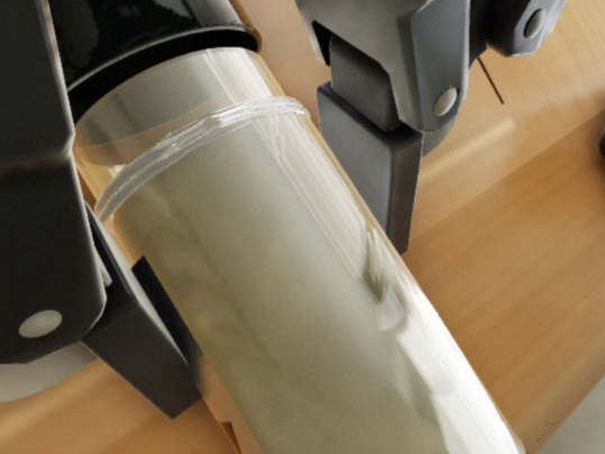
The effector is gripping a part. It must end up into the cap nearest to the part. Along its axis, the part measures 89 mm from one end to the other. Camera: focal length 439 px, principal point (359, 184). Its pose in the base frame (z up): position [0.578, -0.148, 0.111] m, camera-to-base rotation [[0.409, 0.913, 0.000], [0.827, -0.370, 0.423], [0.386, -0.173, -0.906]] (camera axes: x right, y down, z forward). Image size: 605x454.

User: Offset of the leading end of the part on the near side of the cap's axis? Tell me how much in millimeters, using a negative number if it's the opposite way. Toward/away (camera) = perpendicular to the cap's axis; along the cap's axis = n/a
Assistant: -1

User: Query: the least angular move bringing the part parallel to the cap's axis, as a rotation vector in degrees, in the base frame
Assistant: [-1, 8, 0]

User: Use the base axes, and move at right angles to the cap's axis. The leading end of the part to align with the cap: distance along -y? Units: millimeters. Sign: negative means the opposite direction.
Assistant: 1

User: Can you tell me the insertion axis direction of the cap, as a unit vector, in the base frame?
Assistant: [-0.99, -0.12, 0.01]

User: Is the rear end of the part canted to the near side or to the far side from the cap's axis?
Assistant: near side

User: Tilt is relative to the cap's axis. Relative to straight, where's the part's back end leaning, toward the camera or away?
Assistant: It's leaning toward the camera.
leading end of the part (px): (177, 113)
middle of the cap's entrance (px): (160, 92)
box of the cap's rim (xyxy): [38, 29, 257, 147]
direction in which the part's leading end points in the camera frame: [-0.55, -0.84, 0.06]
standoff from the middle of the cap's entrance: 5 mm
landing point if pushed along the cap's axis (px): (164, 92)
